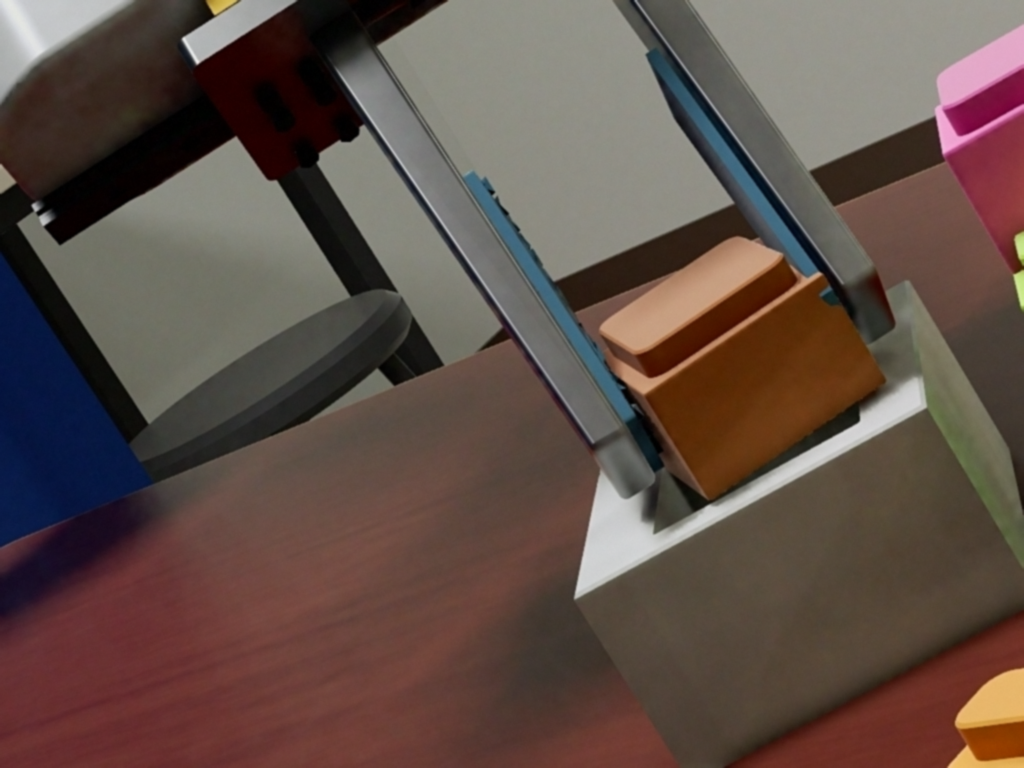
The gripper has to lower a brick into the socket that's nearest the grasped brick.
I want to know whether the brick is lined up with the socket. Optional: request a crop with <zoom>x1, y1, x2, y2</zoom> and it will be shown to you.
<zoom>534, 270, 1024, 760</zoom>
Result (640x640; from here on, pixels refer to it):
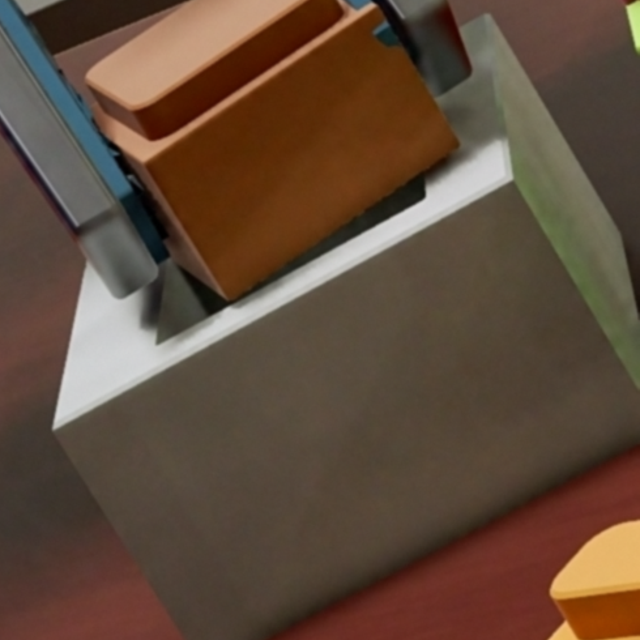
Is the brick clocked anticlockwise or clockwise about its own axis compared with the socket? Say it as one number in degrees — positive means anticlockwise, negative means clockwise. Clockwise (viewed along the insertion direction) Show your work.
Across its bottom, its midline runs from x=191, y=275 to x=416, y=122
Matched to the socket, that would run from x=186, y=262 to x=425, y=133
So it's rolled about 19° anticlockwise
So: 19
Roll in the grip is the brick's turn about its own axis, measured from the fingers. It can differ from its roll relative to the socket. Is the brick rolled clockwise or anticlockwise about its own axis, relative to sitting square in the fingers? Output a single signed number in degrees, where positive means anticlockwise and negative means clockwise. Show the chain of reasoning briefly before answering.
Across its bottom, its midline runs from x=191, y=275 to x=416, y=122
Square in the fingers, that would run from x=188, y=272 to x=420, y=124
So it's rolled about 5° anticlockwise
So: 5
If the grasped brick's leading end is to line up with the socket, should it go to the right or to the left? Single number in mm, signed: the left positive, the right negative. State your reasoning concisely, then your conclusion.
Bottom at x=304, y=198, socket at x=291, y=226
Gap along the axis ≈ 2.1 mm
Pushed straight in, it lands at x=313, y=213
Its miss has a component of 25.9 px to the right
Scale that way ≈ 8.67 px/mm
Offset = 25.9 / 8.67 = 3.0 mm
So: 3.0
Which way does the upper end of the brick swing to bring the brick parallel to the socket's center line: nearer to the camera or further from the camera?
Further
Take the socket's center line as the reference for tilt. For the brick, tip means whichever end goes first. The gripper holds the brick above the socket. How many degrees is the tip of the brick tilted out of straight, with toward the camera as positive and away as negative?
-4°
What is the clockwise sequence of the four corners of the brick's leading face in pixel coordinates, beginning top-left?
x=155, y=248, x=373, y=101, x=462, y=145, x=230, y=303
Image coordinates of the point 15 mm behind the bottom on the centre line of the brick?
x=239, y=92
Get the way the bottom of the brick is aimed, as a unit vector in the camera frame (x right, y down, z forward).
[0.52, 0.82, 0.26]
